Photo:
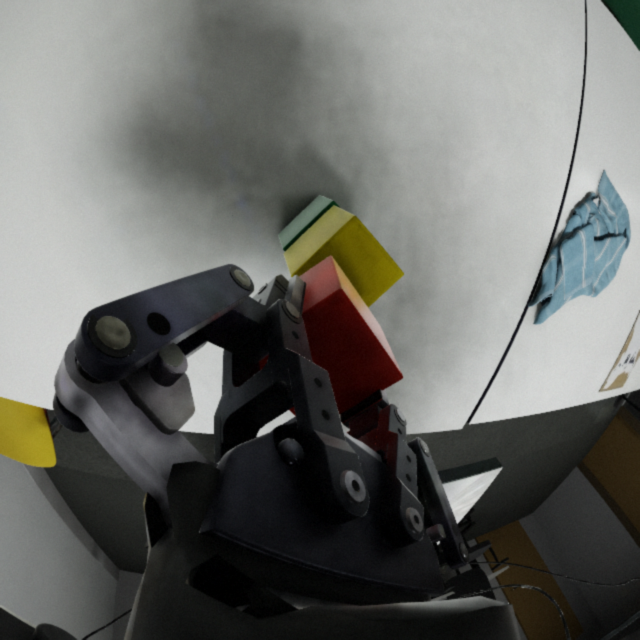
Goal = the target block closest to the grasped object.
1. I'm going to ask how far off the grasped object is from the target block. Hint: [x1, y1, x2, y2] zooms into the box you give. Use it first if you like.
[210, 110, 560, 460]
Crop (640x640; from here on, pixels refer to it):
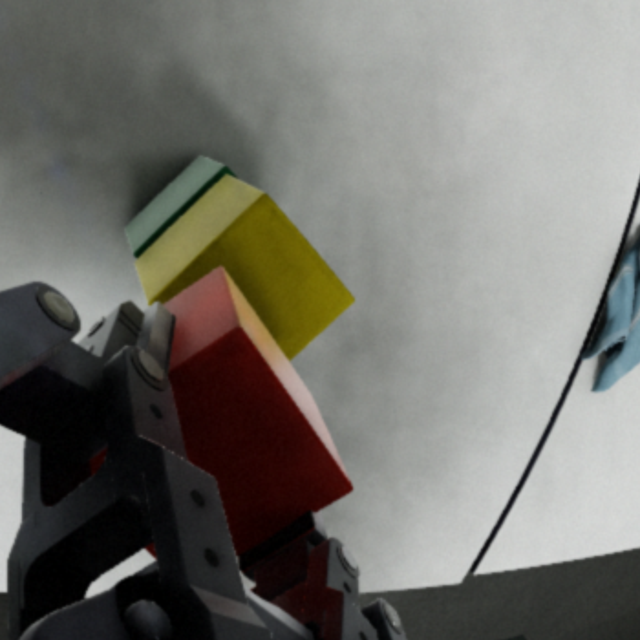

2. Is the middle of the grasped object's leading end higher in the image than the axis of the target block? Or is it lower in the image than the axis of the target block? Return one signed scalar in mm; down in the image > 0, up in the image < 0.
+16.6

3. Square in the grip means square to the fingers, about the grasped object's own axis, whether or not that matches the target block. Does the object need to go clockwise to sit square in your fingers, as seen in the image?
No

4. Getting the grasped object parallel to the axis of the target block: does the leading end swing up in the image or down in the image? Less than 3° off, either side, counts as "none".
none

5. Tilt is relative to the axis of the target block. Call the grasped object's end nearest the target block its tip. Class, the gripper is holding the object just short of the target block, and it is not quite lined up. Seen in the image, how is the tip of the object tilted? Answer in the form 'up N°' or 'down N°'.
down 1.8°

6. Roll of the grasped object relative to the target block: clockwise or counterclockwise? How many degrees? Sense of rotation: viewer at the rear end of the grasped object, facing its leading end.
8.0° clockwise

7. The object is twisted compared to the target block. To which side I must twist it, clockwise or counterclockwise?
Counterclockwise

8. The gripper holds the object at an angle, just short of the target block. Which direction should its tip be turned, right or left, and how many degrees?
Left, 9.0 degrees

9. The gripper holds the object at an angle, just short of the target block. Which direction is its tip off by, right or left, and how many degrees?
Right, 9.0 degrees
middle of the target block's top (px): (258, 301)
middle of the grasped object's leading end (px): (198, 378)
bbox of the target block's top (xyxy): [146, 190, 357, 400]
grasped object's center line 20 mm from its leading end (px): (201, 411)
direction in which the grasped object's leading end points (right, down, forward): [-0.04, -0.44, 0.90]
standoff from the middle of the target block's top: 16.4 mm
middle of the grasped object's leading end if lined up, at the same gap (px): (274, 320)
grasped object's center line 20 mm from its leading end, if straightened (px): (213, 412)
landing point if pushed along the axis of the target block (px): (188, 355)
